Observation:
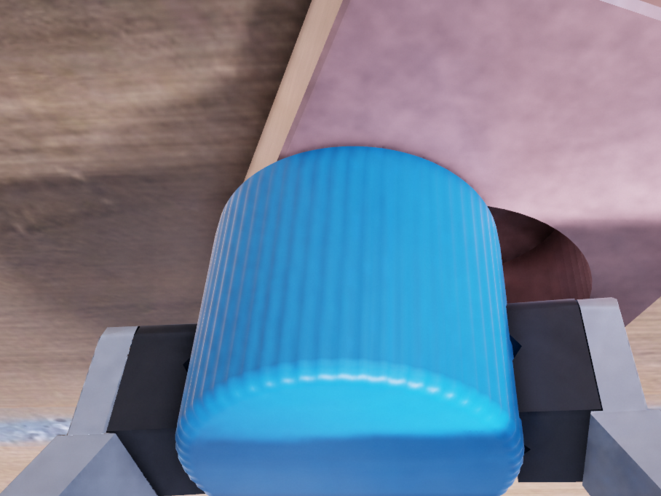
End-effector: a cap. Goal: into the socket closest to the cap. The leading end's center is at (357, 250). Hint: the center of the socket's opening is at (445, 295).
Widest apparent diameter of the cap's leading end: 281 px
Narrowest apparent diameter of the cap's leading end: 185 px
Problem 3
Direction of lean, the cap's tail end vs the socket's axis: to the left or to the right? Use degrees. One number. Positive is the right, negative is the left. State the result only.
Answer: 1
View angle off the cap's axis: 49°
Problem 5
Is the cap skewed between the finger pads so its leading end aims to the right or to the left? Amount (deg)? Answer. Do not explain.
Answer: 0°
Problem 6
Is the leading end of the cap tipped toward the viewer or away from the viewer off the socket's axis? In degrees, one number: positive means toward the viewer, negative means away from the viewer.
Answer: -4
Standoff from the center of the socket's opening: 1.9 mm
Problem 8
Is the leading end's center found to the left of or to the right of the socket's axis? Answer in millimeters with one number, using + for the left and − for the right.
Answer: 13.7
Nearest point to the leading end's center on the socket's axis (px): (446, 305)
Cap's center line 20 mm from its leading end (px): (352, 368)
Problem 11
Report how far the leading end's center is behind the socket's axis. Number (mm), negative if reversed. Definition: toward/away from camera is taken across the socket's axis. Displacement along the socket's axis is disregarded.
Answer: -14.7
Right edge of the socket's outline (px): (590, 296)
